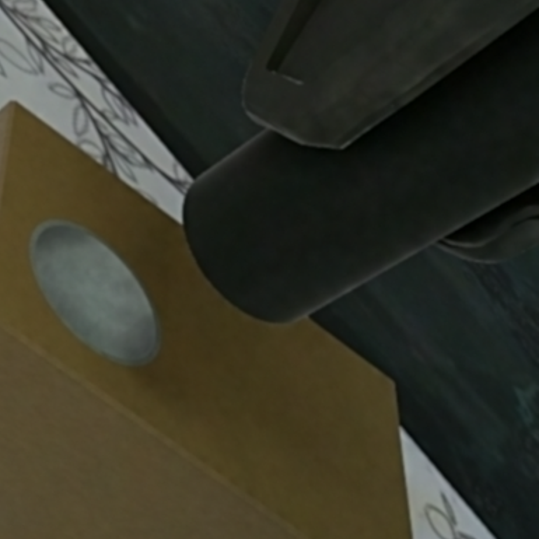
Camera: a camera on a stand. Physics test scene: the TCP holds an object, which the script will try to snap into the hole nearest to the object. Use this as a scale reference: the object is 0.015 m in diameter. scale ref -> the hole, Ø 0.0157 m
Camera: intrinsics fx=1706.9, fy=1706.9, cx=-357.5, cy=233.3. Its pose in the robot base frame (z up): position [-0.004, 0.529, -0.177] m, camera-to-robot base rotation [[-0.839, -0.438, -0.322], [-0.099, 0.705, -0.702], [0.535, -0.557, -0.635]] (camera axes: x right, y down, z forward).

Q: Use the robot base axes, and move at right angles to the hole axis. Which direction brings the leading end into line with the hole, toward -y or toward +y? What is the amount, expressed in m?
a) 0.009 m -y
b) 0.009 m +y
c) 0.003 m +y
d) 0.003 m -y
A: a

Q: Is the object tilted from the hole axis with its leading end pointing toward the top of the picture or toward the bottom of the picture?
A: Up

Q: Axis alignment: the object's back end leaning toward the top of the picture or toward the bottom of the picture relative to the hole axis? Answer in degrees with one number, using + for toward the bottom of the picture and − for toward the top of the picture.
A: +2.5

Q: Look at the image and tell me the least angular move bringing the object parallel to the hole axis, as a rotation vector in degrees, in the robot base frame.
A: [11, -5, 0]

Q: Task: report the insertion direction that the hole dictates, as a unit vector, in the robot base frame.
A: [0.00, 0.00, -1.00]

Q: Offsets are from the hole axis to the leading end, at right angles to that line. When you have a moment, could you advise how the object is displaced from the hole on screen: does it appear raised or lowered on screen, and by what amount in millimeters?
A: Lowered, 5 mm

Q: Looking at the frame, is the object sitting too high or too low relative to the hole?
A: Too low

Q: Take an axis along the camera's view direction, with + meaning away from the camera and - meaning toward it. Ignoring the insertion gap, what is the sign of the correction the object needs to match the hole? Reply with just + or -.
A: +

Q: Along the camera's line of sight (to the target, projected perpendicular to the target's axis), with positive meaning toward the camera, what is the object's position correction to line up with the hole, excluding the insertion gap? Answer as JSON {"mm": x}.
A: {"mm": -7}

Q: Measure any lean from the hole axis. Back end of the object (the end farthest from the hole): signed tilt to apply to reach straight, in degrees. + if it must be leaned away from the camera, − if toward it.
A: 11.7°

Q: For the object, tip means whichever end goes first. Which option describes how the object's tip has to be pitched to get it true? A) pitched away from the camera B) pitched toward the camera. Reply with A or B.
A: B

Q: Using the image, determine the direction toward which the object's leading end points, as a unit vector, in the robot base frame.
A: [-0.09, -0.18, -0.98]

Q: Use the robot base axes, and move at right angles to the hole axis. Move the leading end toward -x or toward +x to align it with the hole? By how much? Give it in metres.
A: 0.001 m -x
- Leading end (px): (248, 247)
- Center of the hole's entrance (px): (96, 291)
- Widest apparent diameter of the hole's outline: 162 px
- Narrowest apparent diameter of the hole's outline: 80 px
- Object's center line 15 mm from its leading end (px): (379, 163)
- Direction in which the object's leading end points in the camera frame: [-0.43, 0.46, 0.78]
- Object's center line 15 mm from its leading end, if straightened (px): (387, 146)
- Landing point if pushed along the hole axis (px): (98, 356)
